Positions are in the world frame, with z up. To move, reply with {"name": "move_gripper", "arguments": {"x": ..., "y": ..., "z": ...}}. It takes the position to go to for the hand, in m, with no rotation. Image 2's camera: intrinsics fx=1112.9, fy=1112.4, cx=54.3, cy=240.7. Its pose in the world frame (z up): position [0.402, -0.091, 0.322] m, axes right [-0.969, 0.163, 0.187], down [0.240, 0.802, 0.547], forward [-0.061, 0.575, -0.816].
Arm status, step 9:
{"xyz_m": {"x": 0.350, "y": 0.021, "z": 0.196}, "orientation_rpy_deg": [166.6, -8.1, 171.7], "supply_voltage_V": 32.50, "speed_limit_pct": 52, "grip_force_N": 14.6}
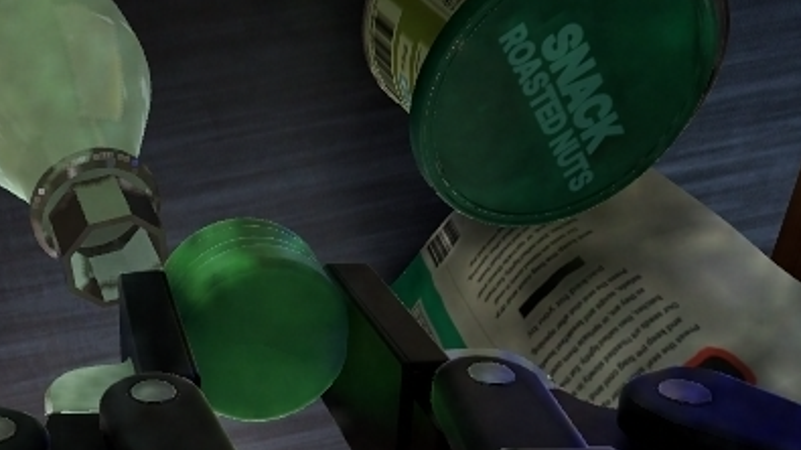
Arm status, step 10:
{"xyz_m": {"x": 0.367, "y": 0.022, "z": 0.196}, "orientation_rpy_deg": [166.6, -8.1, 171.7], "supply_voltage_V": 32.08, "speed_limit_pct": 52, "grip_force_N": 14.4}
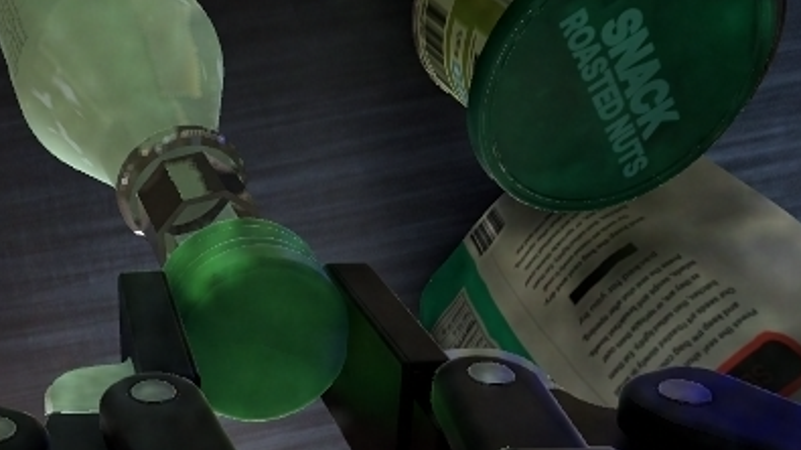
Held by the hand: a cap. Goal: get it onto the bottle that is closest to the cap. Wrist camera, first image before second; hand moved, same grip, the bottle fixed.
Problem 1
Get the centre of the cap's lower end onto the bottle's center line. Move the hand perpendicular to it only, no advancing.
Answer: {"name": "move_gripper", "arguments": {"x": 0.363, "y": 0.034, "z": 0.196}}

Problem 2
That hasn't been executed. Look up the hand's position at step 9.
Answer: {"x": 0.350, "y": 0.021, "z": 0.196}

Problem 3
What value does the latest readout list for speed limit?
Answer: 52%
